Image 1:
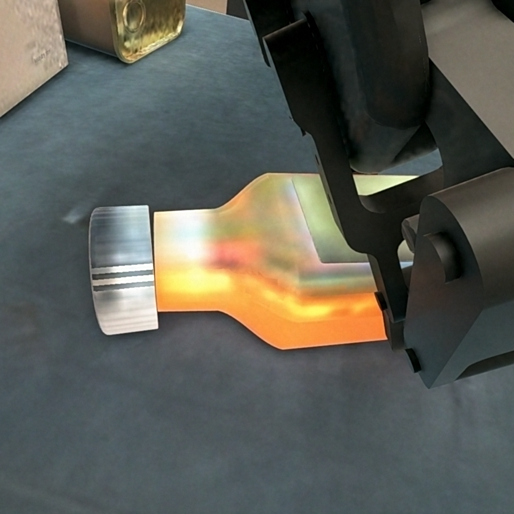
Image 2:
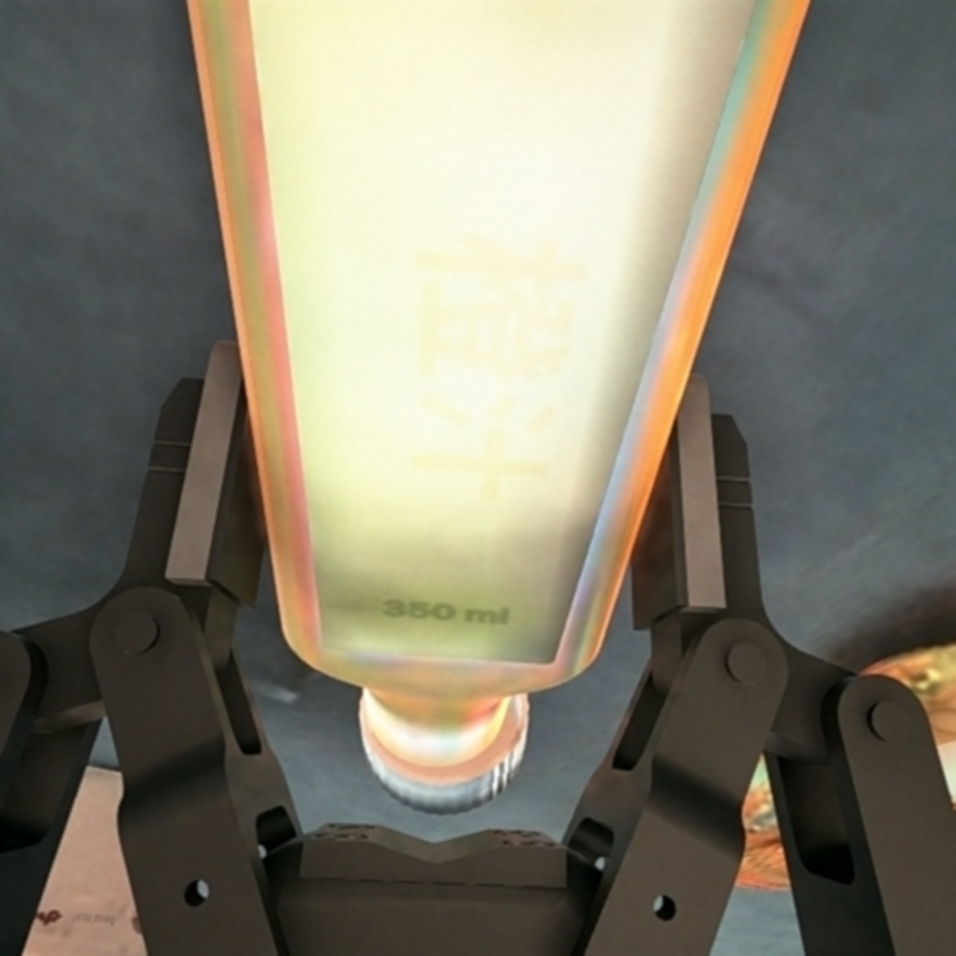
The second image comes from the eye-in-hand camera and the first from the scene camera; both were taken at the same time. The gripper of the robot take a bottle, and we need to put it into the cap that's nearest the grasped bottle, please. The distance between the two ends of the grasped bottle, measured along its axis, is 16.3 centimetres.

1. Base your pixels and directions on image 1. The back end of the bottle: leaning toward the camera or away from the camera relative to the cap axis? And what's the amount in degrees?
2° toward
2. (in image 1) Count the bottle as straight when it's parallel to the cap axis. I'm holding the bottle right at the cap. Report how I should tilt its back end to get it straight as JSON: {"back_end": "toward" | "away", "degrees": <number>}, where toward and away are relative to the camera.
{"back_end": "away", "degrees": 2}
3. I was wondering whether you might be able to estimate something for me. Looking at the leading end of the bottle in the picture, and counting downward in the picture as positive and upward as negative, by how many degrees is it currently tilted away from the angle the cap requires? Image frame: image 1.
-3°
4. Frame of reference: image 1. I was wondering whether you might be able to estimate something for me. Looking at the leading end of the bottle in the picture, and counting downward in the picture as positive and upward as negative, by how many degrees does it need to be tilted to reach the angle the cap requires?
+3°
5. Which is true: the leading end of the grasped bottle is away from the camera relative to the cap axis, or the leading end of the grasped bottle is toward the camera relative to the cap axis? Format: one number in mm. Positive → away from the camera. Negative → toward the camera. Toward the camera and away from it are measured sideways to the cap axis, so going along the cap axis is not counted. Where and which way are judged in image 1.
1.0
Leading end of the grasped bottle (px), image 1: (156, 261)
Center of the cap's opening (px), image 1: (153, 266)
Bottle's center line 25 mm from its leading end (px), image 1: (230, 259)
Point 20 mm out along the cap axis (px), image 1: (212, 261)
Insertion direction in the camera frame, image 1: [-0.96, 0.08, -0.27]
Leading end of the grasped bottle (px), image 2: (436, 700)
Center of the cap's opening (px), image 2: (444, 702)
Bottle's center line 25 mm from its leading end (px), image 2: (441, 636)
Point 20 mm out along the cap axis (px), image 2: (443, 652)
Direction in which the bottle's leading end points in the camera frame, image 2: [-0.08, 0.75, 0.65]
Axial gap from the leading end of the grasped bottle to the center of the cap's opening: 1.2 mm
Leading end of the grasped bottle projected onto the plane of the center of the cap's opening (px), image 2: (436, 703)
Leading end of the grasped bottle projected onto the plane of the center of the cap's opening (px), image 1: (152, 262)
